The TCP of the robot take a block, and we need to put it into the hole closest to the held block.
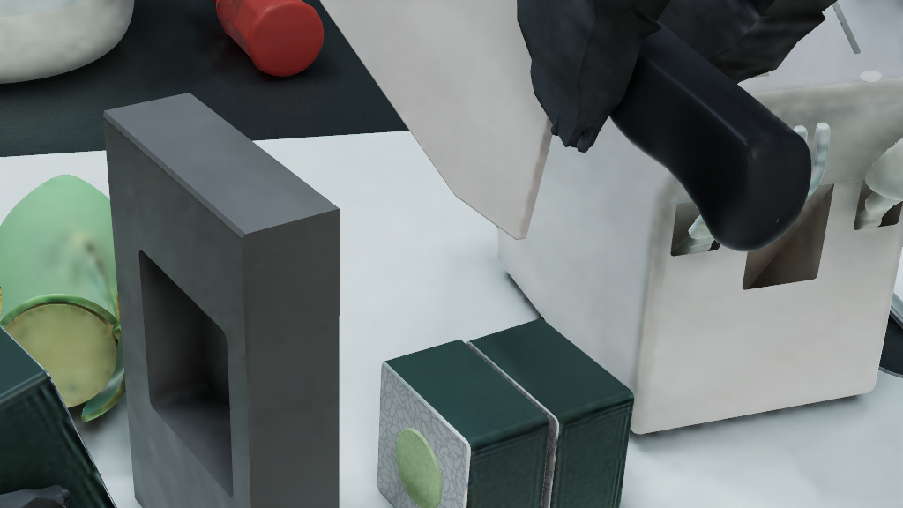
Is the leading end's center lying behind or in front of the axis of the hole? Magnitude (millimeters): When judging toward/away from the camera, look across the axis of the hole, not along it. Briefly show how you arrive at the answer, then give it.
Leading end at (61, 416), hole at (185, 371)
Gap along the axis ≈ 24.5 mm
Pushed straight in, it lands at (178, 379)
Its miss has a component of 8.3 px away from the viewer
Scale that way ≈ 1.73 px/mm
Offset = 8.3 / 1.73 = 4.8 mm
Answer: Behind, 4.8 mm

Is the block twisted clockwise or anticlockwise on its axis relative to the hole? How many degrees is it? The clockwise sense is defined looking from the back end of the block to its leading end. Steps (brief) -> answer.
Across its leading end, its midline runs from (21, 338) to (99, 490)
Matched to the hole, that would run from (28, 346) to (92, 481)
So it's rolled about 12° anticlockwise
Answer: Anticlockwise, 12°

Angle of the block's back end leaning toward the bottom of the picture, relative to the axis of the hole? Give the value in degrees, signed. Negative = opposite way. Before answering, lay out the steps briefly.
Leading end at (61, 416)
10 mm back along its center line: (14, 444)
If it were straight, that would be at (10, 433)
The difference has a component of 11.8 px toward the bottom of the picture
At about 5.32 px/mm, that's 11.8 / 5.32 = 2.2 mm
Its back end leans asin(2.2 / 10) = 13° that way, so its leading end points toward the top of the picture
Answer: 13

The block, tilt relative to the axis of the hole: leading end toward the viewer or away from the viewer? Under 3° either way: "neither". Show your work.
Leading end at (61, 416)
10 mm back along its center line: (14, 444)
If it were straight, that would be at (10, 433)
The difference has a component of 1.8 px away from the viewer
At about 1.27 px/mm, that's 1.8 / 1.27 = 1.4 mm
Its back end leans asin(1.4 / 10) = 8° that way, so its leading end points toward the viewer
Answer: Toward

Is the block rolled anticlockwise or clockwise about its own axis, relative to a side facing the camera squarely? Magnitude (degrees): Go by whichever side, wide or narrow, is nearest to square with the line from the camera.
Clockwise, 26°

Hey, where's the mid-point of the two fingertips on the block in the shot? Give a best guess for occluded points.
(20, 466)

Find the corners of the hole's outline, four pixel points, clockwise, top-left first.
(138, 246), (226, 334), (233, 501), (149, 404)

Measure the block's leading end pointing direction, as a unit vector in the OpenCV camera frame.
[0.79, -0.48, 0.38]

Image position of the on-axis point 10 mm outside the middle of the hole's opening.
(138, 386)

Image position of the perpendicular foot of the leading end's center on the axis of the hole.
(66, 409)
